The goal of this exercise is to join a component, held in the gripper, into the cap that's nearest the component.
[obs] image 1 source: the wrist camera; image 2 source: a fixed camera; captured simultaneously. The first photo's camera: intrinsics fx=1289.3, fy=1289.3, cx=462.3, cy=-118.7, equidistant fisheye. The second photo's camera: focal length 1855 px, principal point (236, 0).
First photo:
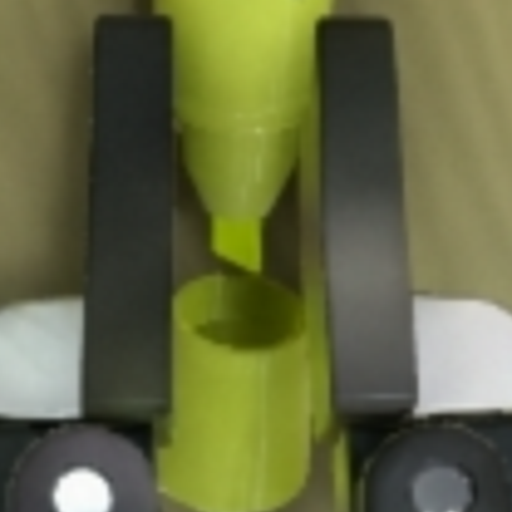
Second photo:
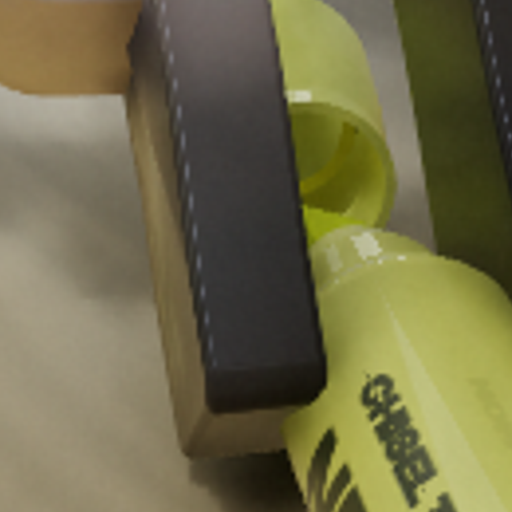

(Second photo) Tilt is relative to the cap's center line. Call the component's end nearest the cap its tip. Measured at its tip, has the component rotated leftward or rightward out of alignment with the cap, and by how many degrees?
Leftward, 3°
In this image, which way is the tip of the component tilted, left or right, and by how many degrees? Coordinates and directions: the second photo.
Left, 3 degrees
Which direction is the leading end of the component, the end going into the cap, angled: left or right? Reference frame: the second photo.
left
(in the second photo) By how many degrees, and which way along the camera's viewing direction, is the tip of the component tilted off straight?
2° toward the camera
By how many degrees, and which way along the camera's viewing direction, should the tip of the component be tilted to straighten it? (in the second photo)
2° away from the camera
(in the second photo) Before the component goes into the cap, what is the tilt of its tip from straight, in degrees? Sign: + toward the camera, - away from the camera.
+2°
